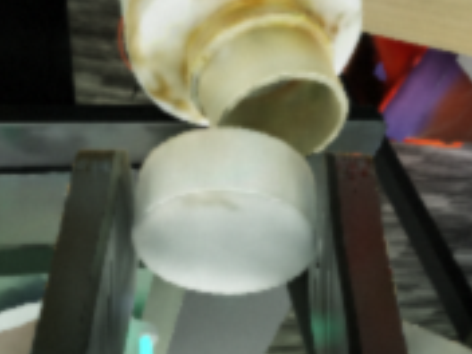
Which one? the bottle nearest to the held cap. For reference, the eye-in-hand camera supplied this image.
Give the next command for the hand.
Swing the held cap's tail end 14° right and 5° to the far side, pivoting on its leading end. Move the held cap 11.2 mm right and 4.2 mm to the near side. Then slide it straight on.
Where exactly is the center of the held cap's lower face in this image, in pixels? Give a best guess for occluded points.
[226, 186]
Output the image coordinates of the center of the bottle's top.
[282, 125]
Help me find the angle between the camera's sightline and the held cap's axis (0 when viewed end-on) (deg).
51°
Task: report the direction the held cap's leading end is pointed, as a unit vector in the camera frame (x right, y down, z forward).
[0.03, -0.71, 0.70]
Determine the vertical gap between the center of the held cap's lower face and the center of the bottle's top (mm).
4.4 mm
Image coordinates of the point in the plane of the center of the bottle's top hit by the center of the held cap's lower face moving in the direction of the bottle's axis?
[220, 165]
